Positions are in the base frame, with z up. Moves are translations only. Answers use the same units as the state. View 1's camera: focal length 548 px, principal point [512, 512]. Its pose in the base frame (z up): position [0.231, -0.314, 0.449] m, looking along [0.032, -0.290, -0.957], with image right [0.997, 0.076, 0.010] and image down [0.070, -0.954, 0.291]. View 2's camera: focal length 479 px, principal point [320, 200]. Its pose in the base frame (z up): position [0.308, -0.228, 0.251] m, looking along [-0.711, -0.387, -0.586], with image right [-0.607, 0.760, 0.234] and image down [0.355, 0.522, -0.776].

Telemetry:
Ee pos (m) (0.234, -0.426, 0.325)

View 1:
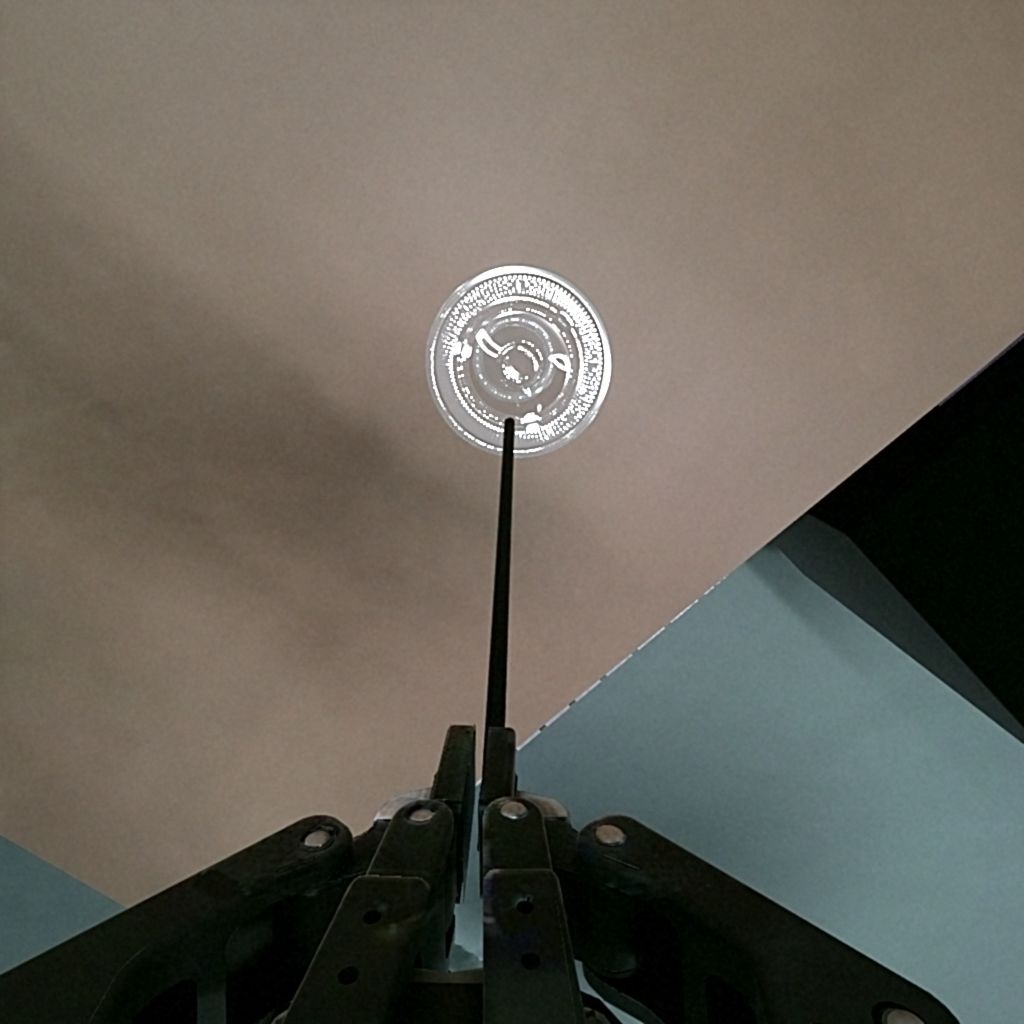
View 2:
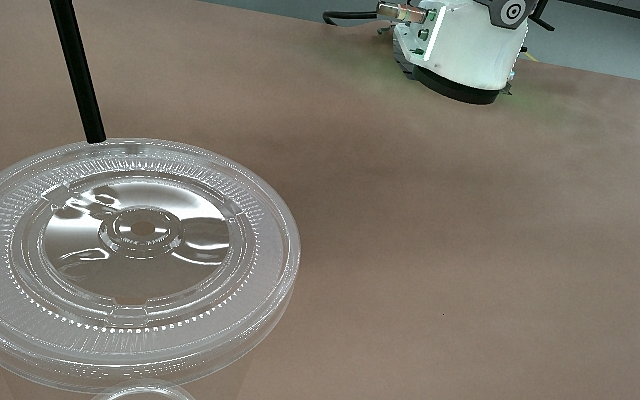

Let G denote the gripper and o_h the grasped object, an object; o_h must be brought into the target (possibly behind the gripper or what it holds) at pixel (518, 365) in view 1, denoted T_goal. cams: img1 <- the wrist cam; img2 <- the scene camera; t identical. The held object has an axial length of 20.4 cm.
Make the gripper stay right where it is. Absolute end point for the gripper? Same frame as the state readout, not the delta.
(0.234, -0.426, 0.325)

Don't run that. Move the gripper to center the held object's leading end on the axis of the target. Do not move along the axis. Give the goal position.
(0.237, -0.397, 0.325)
